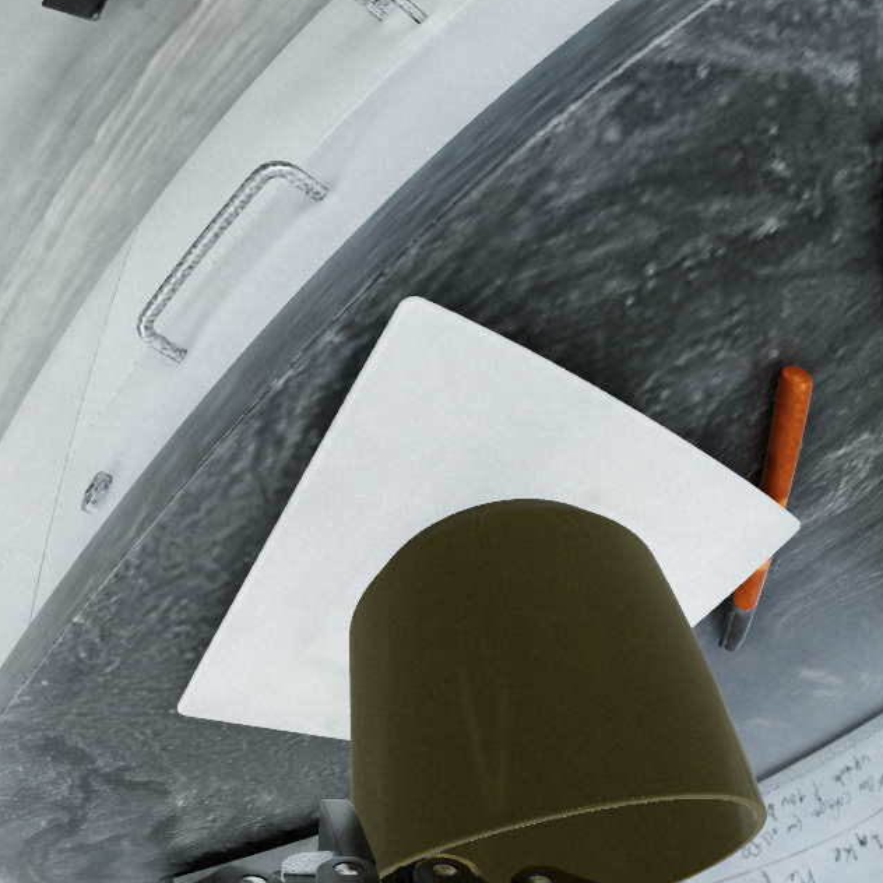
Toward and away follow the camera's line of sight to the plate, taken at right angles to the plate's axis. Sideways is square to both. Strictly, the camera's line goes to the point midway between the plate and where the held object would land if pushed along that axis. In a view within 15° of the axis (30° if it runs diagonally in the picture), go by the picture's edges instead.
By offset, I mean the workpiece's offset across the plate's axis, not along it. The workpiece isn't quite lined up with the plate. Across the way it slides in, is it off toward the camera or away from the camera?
toward

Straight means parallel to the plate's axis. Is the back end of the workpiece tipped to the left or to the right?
left

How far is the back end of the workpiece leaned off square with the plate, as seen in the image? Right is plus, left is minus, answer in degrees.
-3°
